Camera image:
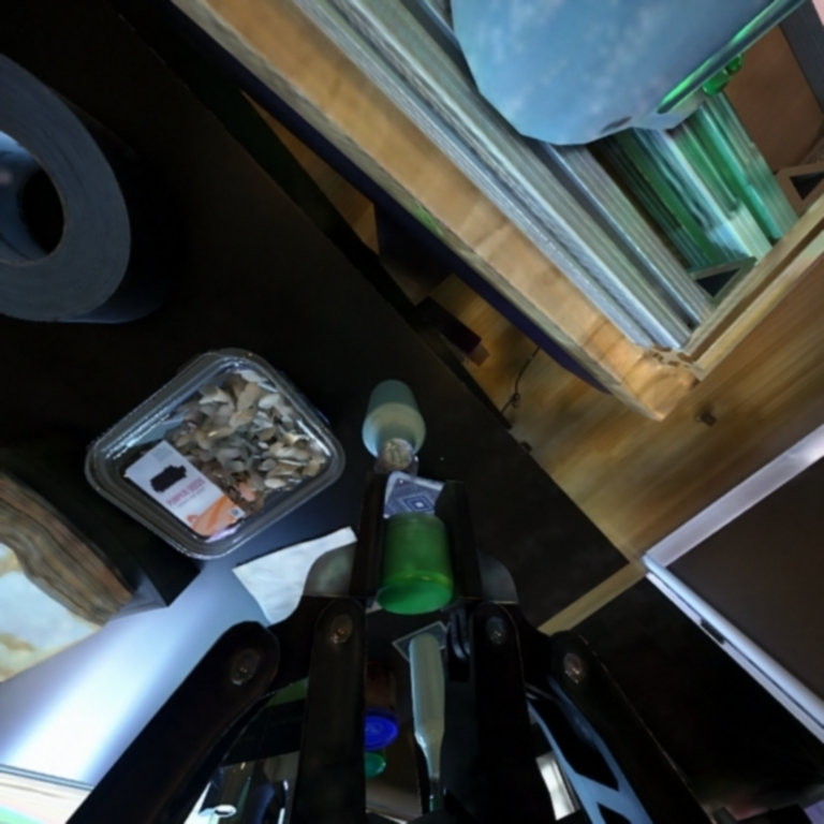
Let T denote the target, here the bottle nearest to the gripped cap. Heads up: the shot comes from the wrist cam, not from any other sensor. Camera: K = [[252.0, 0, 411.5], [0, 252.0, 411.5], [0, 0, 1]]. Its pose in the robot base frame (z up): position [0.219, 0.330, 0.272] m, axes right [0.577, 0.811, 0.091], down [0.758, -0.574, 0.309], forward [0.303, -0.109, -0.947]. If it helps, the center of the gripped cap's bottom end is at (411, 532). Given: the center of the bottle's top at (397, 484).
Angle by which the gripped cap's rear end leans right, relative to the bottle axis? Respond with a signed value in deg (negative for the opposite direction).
-4

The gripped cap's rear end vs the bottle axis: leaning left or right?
left
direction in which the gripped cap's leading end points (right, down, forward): [-0.04, -0.54, 0.84]

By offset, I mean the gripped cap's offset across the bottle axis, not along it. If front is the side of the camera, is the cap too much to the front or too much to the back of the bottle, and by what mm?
Too much to the front, 3.9 mm.

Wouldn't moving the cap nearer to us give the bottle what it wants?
No
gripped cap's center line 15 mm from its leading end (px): (413, 578)
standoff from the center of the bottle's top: 36.6 mm
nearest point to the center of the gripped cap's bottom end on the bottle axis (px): (401, 542)

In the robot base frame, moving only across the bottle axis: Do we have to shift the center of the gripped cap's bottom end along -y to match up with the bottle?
yes

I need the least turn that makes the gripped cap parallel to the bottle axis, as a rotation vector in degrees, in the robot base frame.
[-11, -10, 0]

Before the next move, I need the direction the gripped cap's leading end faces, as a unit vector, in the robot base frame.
[-0.18, 0.18, -0.97]

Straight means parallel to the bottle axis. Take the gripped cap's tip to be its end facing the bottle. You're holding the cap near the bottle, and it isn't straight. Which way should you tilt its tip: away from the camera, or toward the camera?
away

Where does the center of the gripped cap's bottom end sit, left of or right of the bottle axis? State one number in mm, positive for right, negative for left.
3.8
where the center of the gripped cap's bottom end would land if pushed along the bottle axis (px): (404, 477)
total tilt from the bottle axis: 15°
